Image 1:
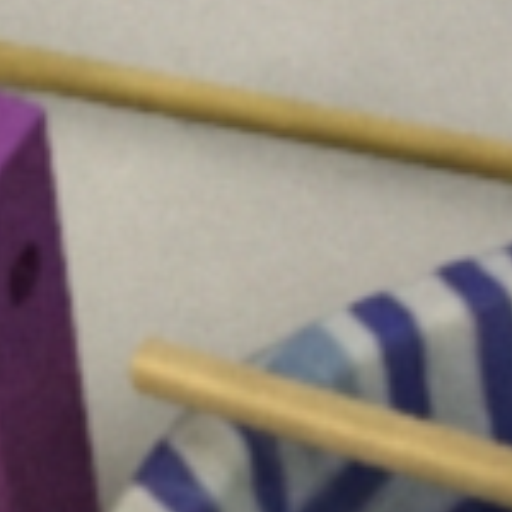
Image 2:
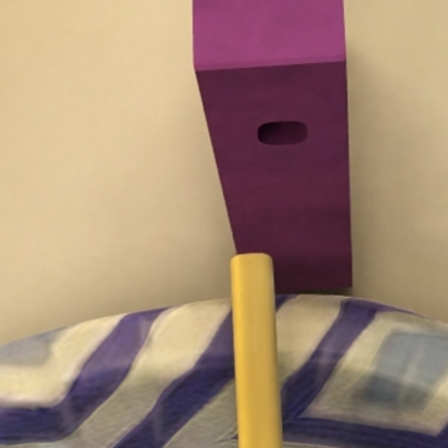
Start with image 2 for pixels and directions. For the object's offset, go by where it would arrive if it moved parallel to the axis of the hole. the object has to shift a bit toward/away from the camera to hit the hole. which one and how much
toward, 2.4 mm

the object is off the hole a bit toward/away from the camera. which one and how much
away, 2.4 mm

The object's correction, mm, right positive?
4.3 mm

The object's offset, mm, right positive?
-4.3 mm

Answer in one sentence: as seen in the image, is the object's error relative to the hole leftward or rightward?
Its error is leftward.
